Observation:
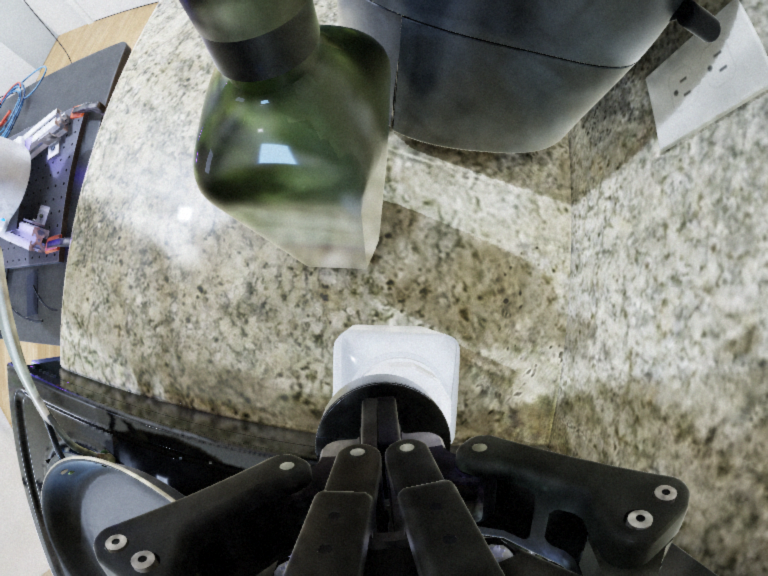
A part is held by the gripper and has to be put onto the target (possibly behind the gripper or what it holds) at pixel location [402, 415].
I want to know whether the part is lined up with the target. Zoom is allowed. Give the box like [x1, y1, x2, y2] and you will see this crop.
[260, 300, 490, 530]
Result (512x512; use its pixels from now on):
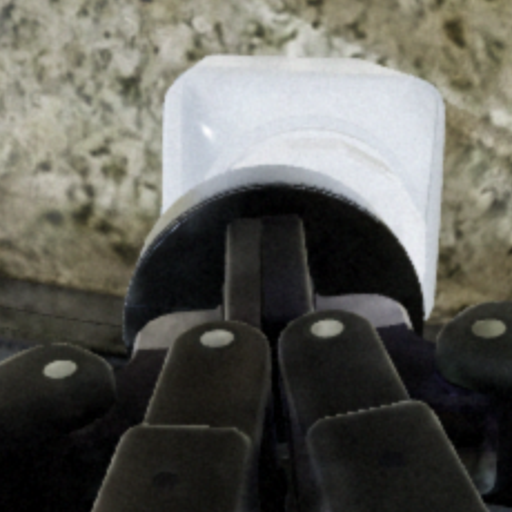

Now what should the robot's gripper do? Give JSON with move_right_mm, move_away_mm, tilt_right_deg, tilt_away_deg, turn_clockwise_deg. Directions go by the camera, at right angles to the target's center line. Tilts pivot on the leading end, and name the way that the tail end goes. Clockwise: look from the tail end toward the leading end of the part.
{"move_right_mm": 10.9, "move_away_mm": -2.9, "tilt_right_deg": -1, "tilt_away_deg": 0, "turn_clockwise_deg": 0}

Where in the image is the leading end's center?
(270, 293)

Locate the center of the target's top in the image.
(316, 257)

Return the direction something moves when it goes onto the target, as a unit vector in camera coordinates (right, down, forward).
[-0.04, 0.06, 1.00]

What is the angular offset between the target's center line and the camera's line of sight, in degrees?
18.2 degrees

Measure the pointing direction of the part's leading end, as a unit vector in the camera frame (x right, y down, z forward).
[-0.06, 0.06, 1.00]

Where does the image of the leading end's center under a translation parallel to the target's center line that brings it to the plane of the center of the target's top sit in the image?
(268, 278)
